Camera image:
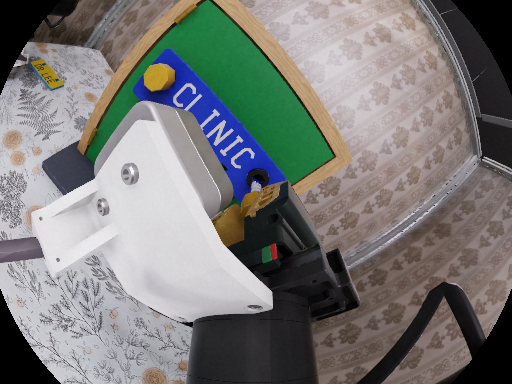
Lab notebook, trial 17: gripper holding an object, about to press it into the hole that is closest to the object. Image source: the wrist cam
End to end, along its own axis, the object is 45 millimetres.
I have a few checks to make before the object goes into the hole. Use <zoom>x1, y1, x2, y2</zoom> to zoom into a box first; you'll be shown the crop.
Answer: <zoom>210, 140, 310, 240</zoom>
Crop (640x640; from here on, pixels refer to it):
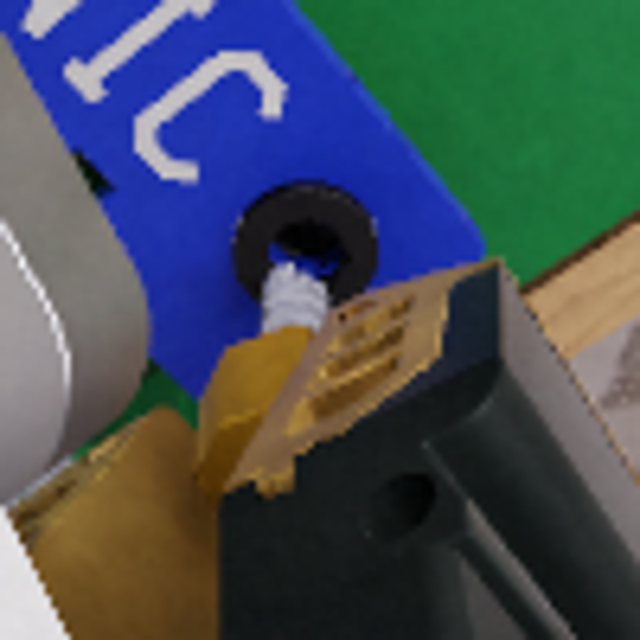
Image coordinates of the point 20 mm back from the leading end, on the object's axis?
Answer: (295, 364)
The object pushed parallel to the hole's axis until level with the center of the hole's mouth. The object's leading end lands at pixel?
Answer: (293, 258)
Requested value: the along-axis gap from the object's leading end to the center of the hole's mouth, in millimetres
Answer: 10 mm
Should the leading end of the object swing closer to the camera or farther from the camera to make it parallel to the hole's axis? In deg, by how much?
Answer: farther, 3°
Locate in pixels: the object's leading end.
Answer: (294, 287)
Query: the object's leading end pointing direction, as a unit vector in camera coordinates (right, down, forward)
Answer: [-0.01, -0.57, 0.82]
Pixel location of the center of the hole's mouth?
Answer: (306, 256)
